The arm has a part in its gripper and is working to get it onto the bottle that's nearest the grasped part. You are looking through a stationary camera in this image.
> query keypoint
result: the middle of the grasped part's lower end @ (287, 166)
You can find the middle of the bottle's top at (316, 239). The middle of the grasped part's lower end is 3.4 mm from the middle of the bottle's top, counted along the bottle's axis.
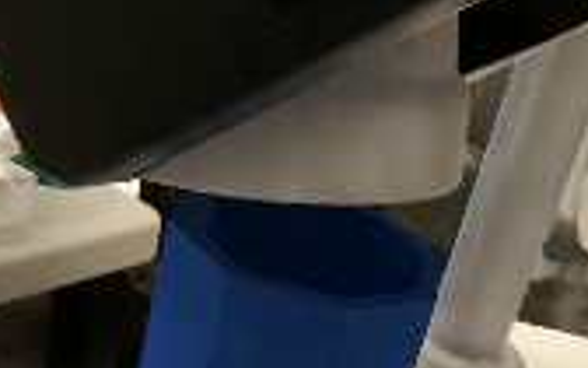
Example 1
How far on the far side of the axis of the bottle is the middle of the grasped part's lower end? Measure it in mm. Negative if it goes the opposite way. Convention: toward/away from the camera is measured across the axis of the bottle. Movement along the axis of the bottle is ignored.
+3.6
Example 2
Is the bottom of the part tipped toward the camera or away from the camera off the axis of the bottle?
Toward
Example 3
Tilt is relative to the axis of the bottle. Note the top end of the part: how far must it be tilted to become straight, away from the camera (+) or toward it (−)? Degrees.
-9°
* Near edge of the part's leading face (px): (267, 202)
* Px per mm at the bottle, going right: 14.3
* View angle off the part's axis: 80°
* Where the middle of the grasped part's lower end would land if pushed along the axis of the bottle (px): (277, 209)
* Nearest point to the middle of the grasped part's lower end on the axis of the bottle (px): (327, 196)
